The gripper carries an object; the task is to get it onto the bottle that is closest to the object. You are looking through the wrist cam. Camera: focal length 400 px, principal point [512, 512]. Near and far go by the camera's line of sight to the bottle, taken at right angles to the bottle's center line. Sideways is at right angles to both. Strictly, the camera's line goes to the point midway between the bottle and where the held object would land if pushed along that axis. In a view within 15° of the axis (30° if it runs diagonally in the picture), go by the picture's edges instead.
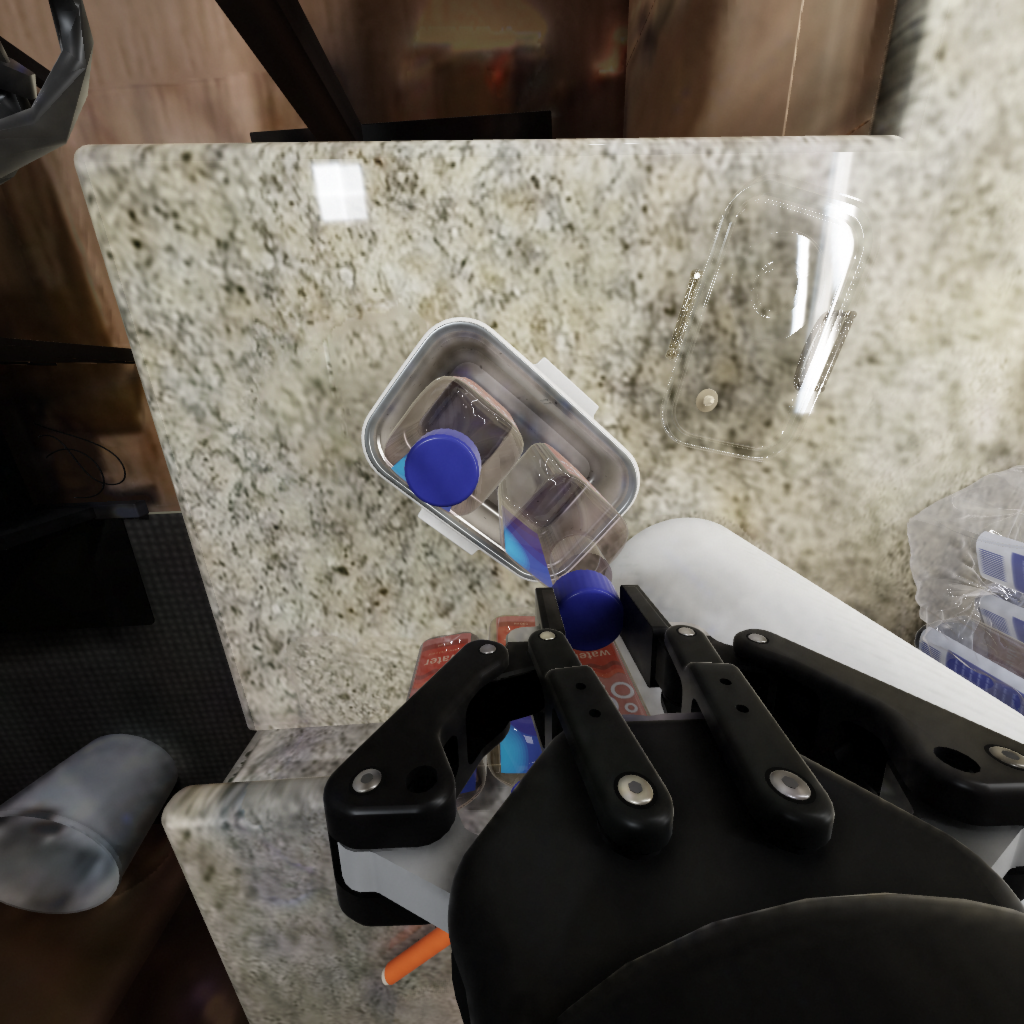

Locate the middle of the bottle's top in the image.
[584, 578]
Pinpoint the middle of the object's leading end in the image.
[581, 600]
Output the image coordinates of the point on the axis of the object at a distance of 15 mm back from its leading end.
[588, 619]
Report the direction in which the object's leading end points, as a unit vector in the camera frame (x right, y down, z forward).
[-0.02, -0.31, 0.95]
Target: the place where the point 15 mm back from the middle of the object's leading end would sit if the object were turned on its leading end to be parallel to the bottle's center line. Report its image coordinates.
[589, 619]
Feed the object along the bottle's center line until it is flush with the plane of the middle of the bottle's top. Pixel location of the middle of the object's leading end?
[579, 595]
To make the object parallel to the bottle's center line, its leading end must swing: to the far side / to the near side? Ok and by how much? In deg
near side, 1.1°
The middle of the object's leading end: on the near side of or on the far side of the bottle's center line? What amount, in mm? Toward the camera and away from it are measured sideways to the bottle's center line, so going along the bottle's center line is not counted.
far side, 7.0 mm
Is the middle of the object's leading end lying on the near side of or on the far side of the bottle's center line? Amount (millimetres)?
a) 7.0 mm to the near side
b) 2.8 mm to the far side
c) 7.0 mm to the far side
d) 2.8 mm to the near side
c
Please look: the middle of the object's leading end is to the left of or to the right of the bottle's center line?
left
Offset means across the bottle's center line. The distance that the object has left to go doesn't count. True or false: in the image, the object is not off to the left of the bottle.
False
